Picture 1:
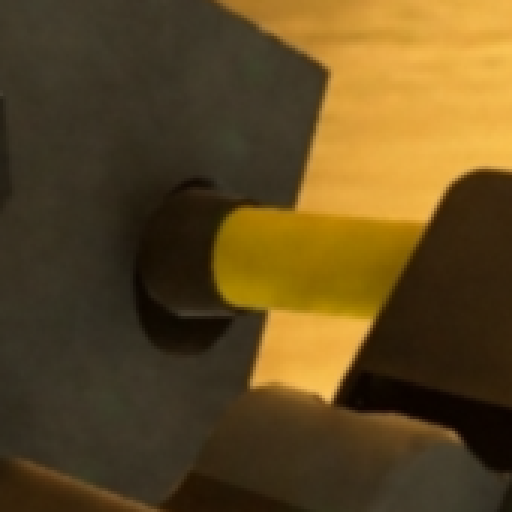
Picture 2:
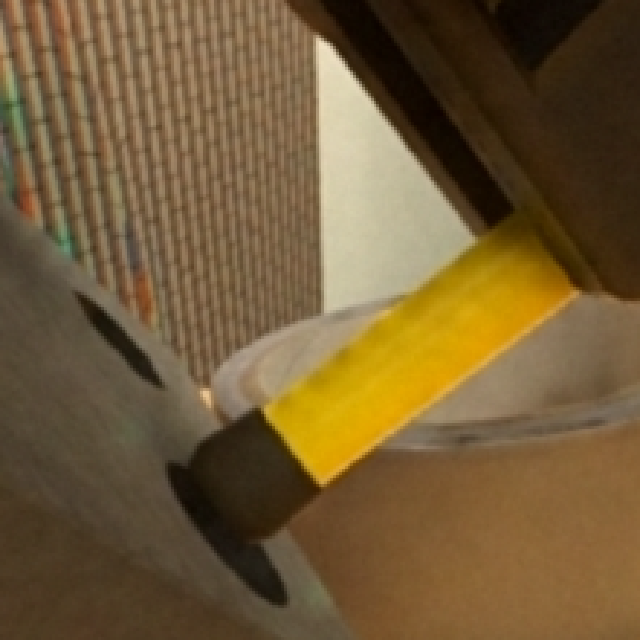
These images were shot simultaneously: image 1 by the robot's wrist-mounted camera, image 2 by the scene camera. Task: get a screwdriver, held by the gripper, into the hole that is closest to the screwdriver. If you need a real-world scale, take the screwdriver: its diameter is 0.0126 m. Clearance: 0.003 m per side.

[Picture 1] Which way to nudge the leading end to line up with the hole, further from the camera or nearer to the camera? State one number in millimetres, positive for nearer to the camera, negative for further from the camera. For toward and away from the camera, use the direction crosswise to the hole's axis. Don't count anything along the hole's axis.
-4.4
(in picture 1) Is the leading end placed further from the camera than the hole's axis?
No
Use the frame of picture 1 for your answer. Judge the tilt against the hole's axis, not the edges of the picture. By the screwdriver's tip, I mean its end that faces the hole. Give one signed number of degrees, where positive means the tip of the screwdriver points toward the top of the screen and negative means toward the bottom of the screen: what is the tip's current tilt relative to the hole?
-5
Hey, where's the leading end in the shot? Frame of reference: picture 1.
(174, 250)
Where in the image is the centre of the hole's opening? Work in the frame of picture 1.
(194, 267)
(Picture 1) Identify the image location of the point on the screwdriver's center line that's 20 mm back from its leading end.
(337, 264)
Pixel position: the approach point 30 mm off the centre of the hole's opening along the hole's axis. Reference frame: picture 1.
(444, 319)
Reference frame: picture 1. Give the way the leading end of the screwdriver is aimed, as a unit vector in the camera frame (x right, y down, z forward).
[-0.78, 0.04, 0.63]
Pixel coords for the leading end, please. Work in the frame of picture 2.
(219, 502)
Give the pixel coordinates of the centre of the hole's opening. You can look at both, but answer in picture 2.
(228, 532)
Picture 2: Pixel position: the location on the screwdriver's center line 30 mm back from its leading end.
(486, 298)
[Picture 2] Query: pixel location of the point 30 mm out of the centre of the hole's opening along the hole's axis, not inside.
(506, 309)
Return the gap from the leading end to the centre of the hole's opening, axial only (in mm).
0.6 mm
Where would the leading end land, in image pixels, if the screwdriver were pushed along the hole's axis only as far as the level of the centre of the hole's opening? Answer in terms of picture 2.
(215, 506)
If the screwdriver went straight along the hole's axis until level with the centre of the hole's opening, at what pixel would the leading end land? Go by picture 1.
(170, 249)
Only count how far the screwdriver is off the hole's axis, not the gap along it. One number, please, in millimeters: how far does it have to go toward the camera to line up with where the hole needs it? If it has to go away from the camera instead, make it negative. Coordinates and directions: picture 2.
+3.5 mm
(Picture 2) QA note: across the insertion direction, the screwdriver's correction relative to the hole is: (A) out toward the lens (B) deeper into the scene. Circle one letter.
A
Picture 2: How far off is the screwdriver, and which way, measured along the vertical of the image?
3.0 mm toward the top
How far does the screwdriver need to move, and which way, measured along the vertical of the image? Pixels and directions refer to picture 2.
3.0 mm toward the bottom
